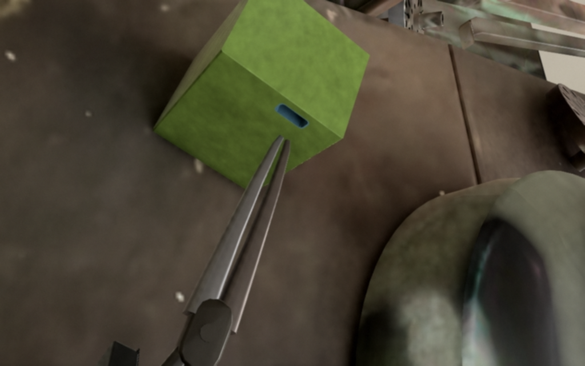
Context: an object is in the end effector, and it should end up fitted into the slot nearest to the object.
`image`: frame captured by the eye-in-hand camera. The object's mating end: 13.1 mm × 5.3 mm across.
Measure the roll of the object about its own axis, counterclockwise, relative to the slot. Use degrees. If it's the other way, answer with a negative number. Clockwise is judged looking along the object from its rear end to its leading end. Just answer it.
7
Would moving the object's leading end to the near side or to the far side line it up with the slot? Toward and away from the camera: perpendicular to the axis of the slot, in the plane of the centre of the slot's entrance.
near side
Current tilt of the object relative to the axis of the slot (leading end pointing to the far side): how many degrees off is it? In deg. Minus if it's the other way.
-2
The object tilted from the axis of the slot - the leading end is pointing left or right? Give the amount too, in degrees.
0°
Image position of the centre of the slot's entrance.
(291, 116)
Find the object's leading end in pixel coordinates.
(284, 138)
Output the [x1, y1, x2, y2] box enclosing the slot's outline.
[274, 103, 309, 128]
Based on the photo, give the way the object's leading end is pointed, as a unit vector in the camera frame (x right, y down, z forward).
[0.30, -0.81, 0.50]
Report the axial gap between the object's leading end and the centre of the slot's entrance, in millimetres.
6.3 mm
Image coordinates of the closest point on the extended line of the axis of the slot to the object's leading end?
(287, 127)
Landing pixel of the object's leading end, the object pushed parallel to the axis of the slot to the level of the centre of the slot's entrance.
(288, 127)
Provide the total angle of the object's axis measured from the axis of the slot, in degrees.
2°
